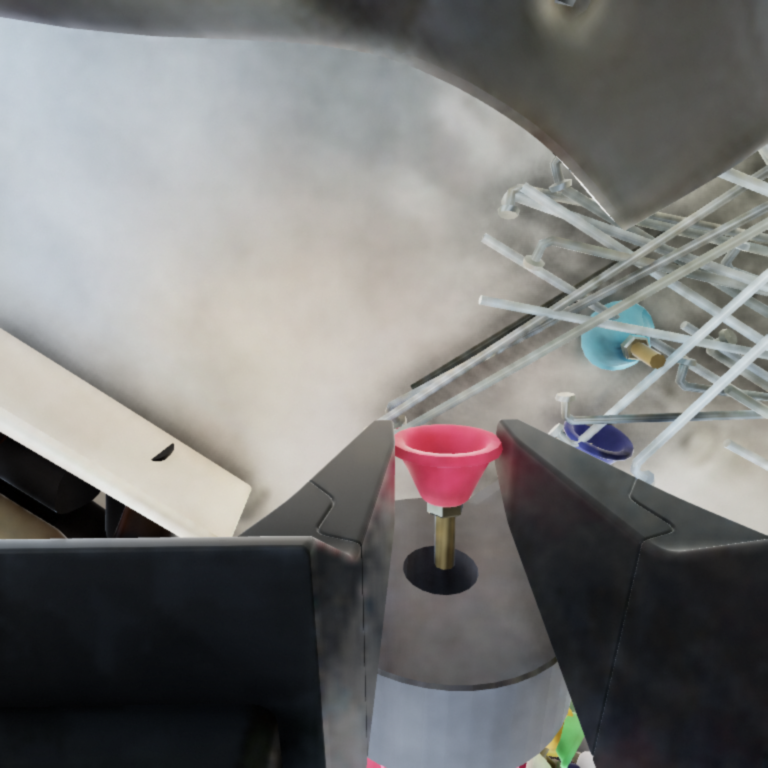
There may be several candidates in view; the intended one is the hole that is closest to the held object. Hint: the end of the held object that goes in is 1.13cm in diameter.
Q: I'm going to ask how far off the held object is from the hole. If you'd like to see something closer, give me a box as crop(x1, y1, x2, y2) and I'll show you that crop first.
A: crop(320, 380, 620, 680)
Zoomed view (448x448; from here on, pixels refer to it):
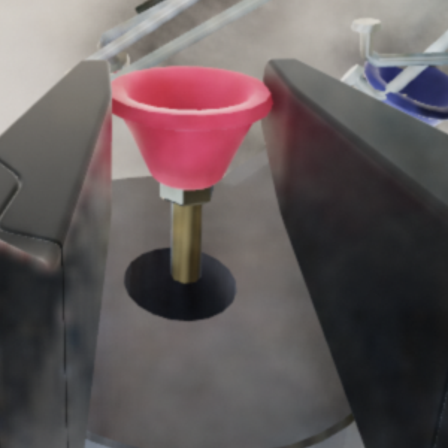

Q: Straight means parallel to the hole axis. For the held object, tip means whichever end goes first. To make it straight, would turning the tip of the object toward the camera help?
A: No

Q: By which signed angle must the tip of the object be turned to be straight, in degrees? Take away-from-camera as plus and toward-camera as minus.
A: +7°

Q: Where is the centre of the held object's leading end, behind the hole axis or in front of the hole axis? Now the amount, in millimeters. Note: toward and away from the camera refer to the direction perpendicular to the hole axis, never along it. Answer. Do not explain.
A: 4.7 mm in front

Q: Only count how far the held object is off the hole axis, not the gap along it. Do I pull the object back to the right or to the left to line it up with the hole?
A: left

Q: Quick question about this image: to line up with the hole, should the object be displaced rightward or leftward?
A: It should be displaced leftward.

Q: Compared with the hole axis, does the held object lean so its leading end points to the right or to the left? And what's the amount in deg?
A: 3° right

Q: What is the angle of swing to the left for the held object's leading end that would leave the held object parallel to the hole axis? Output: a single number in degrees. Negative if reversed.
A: 3

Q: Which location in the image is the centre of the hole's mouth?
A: [179, 281]

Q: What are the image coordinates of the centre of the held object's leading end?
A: [185, 275]

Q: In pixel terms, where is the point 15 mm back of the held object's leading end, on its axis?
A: [186, 178]

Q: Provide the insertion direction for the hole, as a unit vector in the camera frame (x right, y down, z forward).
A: [-0.01, 0.95, 0.32]

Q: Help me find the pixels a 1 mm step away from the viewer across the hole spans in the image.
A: 4.2

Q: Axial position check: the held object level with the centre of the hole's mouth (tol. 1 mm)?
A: No

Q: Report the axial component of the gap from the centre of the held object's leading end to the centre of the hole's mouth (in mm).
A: 4.9

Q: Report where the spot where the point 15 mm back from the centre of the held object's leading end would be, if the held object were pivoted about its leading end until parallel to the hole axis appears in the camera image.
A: [191, 184]

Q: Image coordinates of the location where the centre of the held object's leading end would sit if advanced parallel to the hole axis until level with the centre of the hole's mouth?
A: [184, 303]

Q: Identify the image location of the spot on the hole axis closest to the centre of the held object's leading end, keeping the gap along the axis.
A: [181, 254]

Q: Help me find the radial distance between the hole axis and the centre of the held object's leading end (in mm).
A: 4.8
